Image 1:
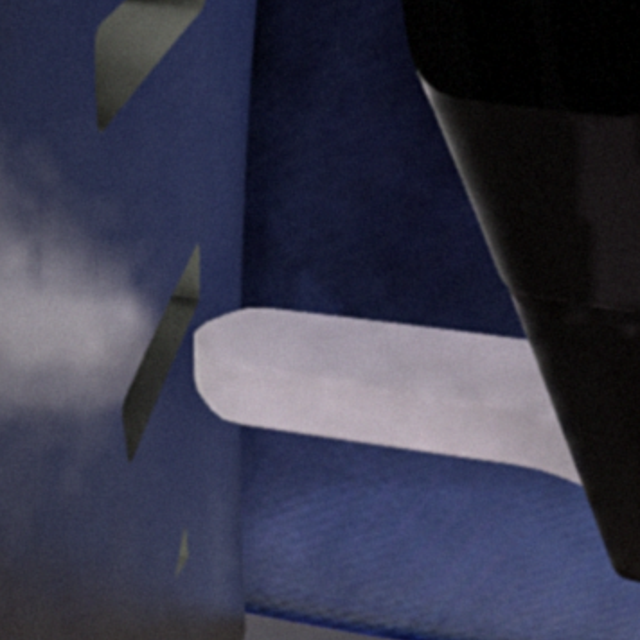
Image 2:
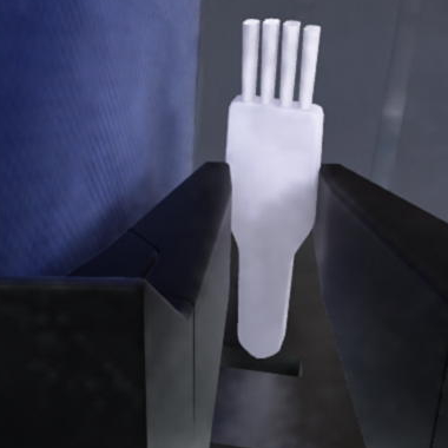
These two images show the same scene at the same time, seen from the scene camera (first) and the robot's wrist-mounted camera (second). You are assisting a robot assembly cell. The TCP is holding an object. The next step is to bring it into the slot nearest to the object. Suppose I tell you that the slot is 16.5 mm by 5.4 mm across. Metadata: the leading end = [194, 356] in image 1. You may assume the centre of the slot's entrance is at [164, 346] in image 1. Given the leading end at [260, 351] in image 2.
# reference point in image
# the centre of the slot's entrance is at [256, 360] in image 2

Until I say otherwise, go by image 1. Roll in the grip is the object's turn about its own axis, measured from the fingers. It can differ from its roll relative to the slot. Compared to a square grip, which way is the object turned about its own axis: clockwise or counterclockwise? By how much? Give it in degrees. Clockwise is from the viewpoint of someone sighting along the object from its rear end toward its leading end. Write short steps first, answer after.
Across its leading end, its midline runs from [194, 326] to [195, 385]
Square in the fingers, that would run from [191, 333] to [197, 377]
So it's rolled about 19° clockwise
So: Clockwise, 19 deg
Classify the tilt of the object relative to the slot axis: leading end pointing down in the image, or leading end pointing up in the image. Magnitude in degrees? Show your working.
Leading end at [194, 356]
20 mm back along its center line: [502, 397]
If it were straight, that would be at [500, 408]
The difference has a component of 11.3 px up in the image
At about 15.63 px/mm, that's 11.3 / 15.63 = 0.7 mm
Its rear end leans asin(0.7 / 20) = 2° that way, so its leading end points down in the image
So: Down, 2 deg
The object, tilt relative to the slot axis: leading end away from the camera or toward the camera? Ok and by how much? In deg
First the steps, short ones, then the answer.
Leading end at [194, 356]
20 mm back along its center line: [502, 397]
If it were straight, that would be at [500, 408]
The difference has a component of 0.5 px toward the camera
At about 1.59 px/mm, that's 0.5 / 1.59 = 0.3 mm
Its rear end leans asin(0.3 / 20) = 1° that way, so its leading end points away from the camera
So: Away, 1 deg
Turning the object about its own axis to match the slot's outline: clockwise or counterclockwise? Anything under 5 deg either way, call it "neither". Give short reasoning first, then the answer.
Across its leading end, its midline runs from [194, 326] to [195, 385]
Matched to the slot, that would run from [192, 330] to [196, 381]
So it's rolled about 11° clockwise
So: Counterclockwise
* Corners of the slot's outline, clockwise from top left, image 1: [199, 239], [199, 299], [129, 468], [121, 406]
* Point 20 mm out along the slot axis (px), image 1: [466, 398]
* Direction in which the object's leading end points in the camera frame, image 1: [-0.98, -0.13, -0.13]
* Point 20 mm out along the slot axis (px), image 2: [264, 269]
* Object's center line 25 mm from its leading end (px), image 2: [267, 236]
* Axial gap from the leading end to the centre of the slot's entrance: 2.2 mm
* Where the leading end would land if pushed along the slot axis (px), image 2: [259, 361]
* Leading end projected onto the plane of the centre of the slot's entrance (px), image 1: [162, 350]
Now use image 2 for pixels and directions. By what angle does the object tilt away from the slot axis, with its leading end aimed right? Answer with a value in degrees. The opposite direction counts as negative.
1
